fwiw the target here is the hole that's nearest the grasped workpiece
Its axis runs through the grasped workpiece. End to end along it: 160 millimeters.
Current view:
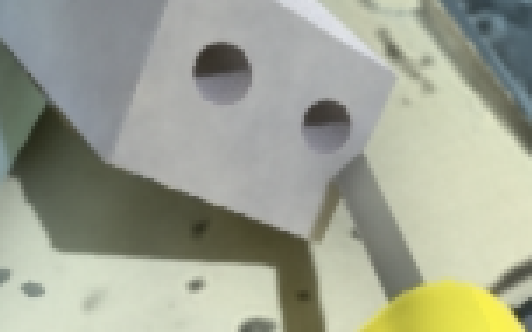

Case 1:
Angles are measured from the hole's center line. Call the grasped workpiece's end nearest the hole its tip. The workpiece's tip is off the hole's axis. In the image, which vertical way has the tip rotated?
Up
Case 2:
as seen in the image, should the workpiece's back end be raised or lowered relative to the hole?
it should be raised.
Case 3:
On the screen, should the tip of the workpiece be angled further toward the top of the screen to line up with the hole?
No
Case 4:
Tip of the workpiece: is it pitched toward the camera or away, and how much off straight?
Away, 9°
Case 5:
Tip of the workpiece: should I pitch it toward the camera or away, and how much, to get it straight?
Toward, 9°
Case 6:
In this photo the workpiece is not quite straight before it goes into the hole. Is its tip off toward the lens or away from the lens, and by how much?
Away from the lens, 9°
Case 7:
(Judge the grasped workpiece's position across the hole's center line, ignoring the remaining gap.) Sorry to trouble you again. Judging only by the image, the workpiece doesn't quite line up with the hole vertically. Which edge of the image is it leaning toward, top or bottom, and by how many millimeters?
Bottom, 1.8 mm
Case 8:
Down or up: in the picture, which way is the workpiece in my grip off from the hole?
down
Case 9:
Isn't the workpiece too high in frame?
No
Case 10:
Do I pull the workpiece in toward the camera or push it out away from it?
Pull it in toward the camera, 4.7 mm.
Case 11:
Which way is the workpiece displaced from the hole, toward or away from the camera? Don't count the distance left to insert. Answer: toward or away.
away
